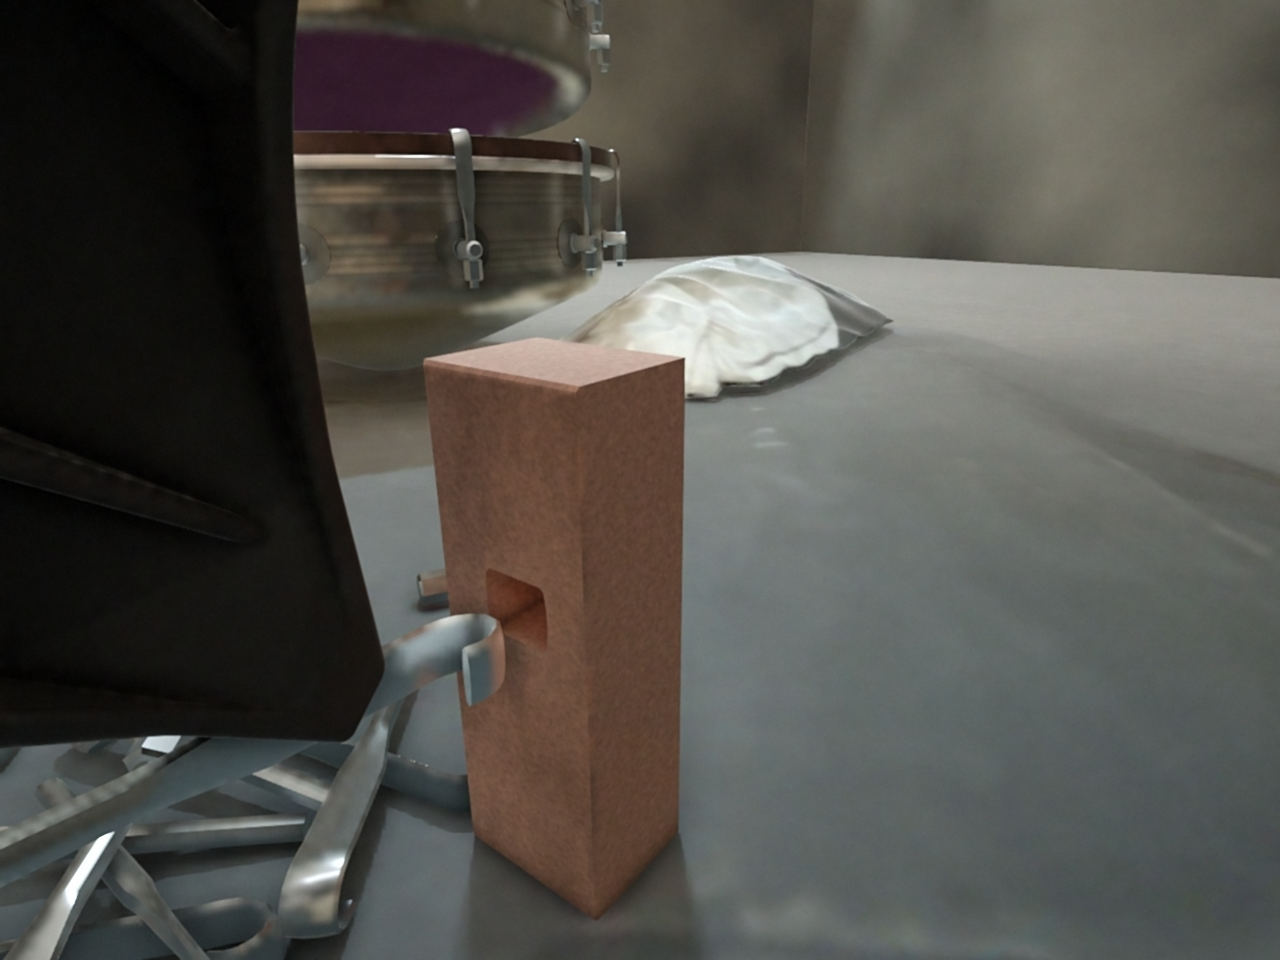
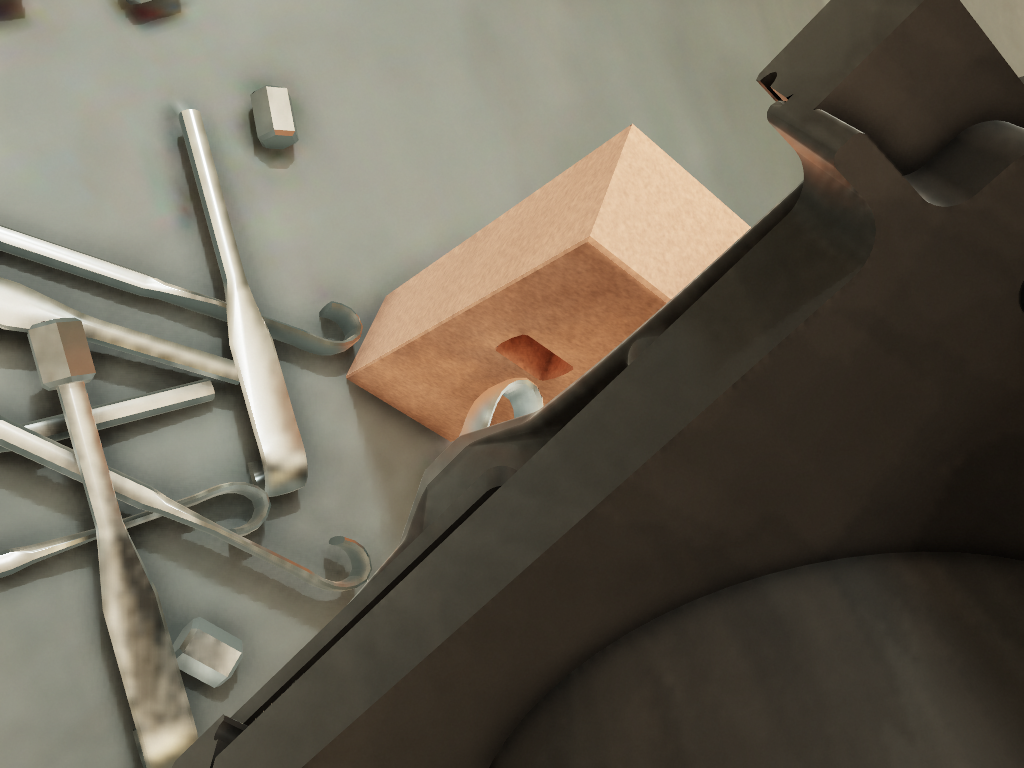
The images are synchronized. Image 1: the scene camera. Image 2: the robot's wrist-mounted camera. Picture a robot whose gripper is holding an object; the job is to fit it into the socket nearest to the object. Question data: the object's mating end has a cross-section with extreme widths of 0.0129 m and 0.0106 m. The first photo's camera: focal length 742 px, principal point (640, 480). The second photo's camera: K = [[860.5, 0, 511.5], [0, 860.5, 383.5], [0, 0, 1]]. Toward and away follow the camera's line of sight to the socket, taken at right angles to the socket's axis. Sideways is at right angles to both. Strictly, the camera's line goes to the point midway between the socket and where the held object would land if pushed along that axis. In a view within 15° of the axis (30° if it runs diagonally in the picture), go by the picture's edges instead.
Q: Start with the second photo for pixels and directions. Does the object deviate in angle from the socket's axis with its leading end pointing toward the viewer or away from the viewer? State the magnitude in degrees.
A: Away, 3°
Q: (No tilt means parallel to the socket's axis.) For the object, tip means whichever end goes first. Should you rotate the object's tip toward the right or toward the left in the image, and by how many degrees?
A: Toward the left, 3°
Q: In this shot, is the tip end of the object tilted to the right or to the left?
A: It's tilted to the right.
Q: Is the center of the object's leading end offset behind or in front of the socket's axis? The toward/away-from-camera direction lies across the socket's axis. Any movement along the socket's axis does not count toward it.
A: Behind
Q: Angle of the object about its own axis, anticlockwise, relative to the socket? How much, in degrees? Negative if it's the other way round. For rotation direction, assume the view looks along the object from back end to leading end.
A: 1
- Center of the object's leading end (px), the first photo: (497, 642)
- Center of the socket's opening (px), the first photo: (516, 609)
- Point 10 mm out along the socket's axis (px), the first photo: (471, 634)
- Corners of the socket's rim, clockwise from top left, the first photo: (484, 565), (545, 590), (548, 655), (489, 627)
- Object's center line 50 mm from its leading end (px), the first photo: (168, 805)
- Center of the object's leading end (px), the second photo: (520, 385)
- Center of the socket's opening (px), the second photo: (533, 358)
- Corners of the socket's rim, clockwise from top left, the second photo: (491, 347), (523, 332), (577, 369), (543, 382)
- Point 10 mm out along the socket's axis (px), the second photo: (518, 397)
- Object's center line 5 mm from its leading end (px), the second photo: (511, 404)
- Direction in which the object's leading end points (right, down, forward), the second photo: [0.36, -0.79, 0.50]
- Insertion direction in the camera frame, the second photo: [0.33, -0.83, 0.45]
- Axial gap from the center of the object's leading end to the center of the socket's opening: 5.5 mm
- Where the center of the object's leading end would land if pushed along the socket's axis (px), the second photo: (528, 364)
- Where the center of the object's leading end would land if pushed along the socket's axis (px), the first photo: (521, 628)
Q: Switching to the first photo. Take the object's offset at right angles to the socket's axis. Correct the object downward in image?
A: No
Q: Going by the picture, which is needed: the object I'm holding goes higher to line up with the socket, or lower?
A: higher
